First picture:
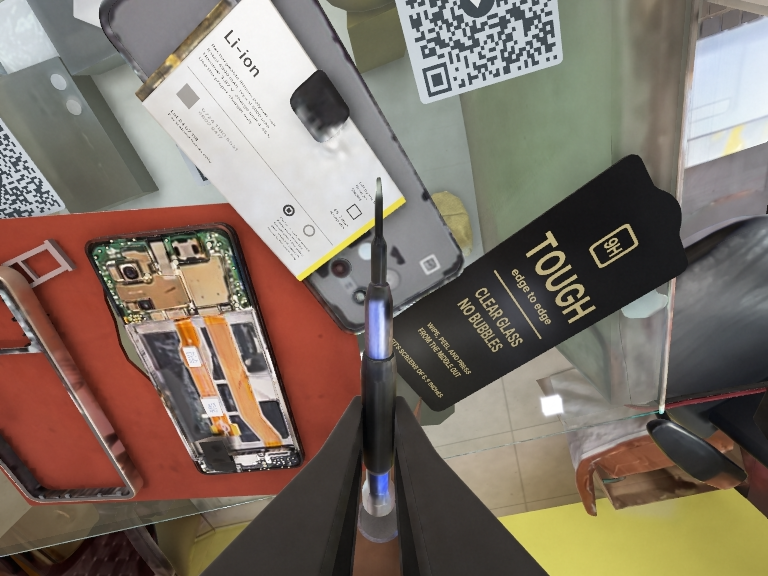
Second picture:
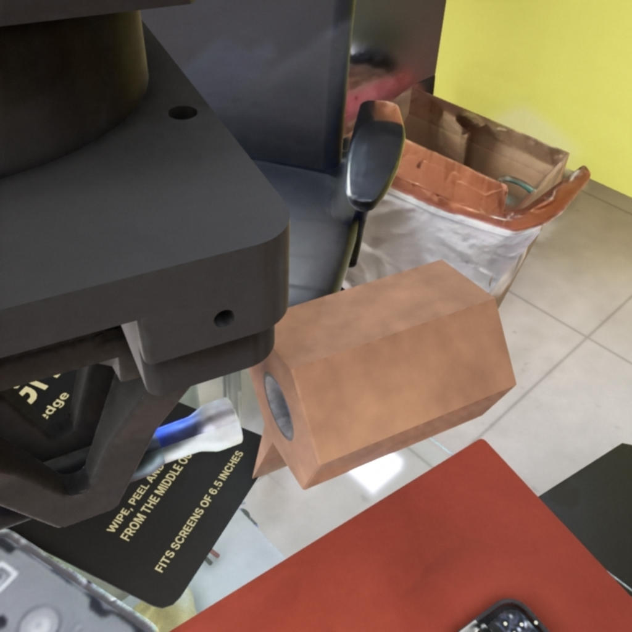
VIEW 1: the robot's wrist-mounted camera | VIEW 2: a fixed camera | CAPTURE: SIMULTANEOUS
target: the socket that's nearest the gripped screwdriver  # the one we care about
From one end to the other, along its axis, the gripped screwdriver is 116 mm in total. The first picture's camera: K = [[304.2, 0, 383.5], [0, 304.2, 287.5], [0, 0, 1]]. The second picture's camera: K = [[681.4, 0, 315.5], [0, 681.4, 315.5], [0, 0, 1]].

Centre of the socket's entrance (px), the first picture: (380, 516)
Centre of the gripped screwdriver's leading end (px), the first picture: (378, 500)
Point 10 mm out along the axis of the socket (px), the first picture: (380, 499)
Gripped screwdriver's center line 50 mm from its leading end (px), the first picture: (378, 399)
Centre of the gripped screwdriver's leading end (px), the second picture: (234, 419)
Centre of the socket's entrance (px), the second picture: (278, 406)
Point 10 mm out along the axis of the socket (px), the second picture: (242, 419)
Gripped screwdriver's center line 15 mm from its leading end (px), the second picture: (177, 440)
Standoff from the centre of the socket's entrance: 12.4 mm
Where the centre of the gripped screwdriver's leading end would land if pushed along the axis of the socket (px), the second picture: (278, 403)
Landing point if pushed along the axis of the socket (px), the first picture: (378, 520)

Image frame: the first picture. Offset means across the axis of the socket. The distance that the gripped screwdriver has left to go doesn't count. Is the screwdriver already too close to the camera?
Yes

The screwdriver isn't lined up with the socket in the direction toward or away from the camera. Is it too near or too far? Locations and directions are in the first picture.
Too near

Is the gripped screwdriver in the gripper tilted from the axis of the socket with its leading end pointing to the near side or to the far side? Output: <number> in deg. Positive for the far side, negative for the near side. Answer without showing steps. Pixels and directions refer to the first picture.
0

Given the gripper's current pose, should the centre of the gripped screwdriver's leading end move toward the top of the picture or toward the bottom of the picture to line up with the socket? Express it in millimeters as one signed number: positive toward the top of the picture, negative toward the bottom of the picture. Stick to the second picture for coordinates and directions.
-0.7

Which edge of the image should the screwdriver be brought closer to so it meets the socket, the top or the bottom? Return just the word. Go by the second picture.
bottom
